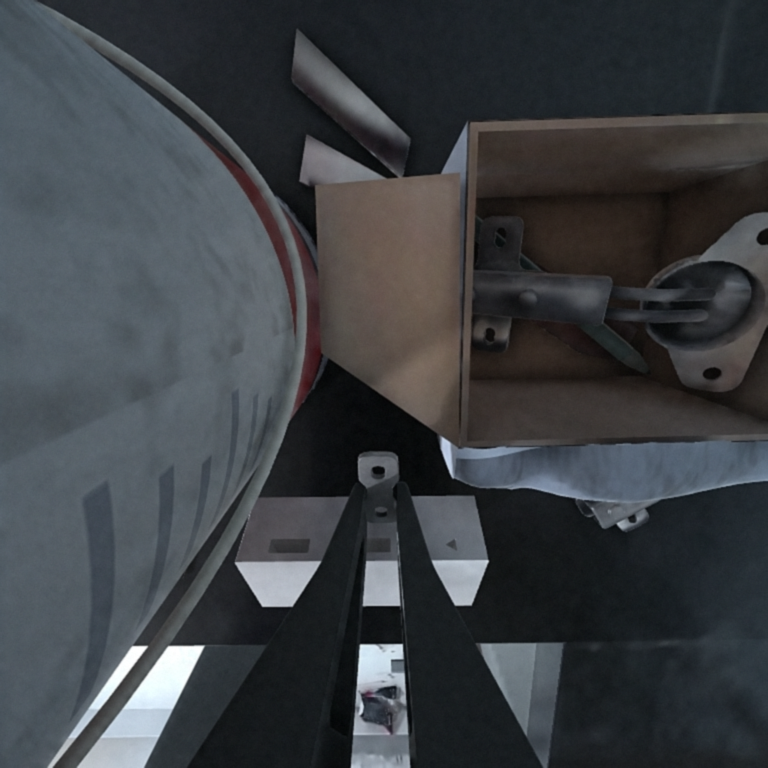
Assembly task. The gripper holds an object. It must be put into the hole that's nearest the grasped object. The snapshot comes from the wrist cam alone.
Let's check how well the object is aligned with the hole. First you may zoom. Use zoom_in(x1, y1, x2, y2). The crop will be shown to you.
zoom_in(300, 410, 480, 590)
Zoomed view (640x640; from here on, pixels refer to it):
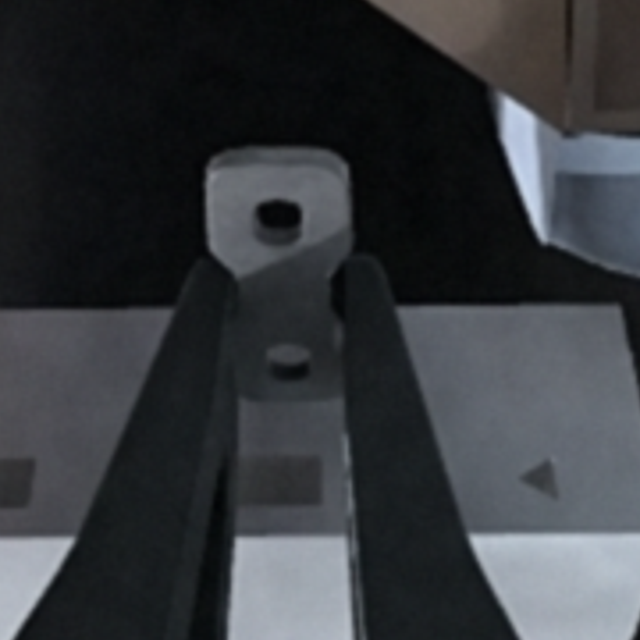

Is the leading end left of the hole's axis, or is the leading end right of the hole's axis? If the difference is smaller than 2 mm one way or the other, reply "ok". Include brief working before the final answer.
Leading end at (291,395), hole at (251,481)
Gap along the axis ≈ 23.2 mm
Pushed straight in, it lands at (295,505)
Its miss has a component of 42.2 px right
Scale that way ≈ 9.05 px/mm
Offset = 42.2 / 9.05 = 4.7 mm
Final answer: Right

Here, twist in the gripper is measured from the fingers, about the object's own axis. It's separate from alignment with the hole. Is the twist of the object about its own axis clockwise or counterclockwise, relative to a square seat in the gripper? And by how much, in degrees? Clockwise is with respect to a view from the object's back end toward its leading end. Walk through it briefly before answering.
Across its leading end, its midline runs from (238,395) to (344,395)
Square in the fingers, that would run from (238,395) to (344,395)
So it's rolled about 0°
Final answer: 0°

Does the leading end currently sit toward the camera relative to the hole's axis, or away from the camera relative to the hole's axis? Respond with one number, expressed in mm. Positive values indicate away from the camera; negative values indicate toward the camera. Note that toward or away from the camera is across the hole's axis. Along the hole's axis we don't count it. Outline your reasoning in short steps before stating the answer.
Leading end at (291,395), hole at (251,481)
Gap along the axis ≈ 23.2 mm
Pushed straight in, it lands at (295,505)
Its miss has a component of 28.0 px toward the camera
Scale that way ≈ 8.98 px/mm
Offset = 28.0 / 8.98 = 3.1 mm
Final answer: -3.1

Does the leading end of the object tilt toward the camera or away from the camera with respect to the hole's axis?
Away

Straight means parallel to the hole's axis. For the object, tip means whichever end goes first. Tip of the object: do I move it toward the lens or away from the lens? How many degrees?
Toward the lens, 3°

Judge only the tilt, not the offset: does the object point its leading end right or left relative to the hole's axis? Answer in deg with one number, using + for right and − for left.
1

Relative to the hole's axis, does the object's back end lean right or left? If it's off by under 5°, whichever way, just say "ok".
ok
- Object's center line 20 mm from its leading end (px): (284,286)
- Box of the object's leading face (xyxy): [238, 386, 344, 404]
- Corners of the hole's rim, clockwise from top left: (182,456), (322,455), (323,506), (179,507)
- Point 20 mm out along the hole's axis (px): (244,386)
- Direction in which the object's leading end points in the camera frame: [0.03, 0.74, 0.68]
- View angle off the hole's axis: 26°
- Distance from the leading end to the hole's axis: 5.6 mm
